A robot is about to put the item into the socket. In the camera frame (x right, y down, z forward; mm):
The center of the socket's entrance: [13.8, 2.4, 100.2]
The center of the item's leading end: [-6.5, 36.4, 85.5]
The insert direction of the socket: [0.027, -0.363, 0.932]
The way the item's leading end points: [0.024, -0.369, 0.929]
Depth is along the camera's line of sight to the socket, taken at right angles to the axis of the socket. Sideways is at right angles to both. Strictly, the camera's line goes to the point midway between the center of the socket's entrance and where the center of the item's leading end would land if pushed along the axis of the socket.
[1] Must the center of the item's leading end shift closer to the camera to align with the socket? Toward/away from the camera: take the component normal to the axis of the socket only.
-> yes
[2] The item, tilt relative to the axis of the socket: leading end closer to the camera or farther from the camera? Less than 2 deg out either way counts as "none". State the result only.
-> none
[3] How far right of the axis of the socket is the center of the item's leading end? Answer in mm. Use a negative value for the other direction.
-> -20.4
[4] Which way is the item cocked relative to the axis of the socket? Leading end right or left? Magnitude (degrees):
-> 0 deg
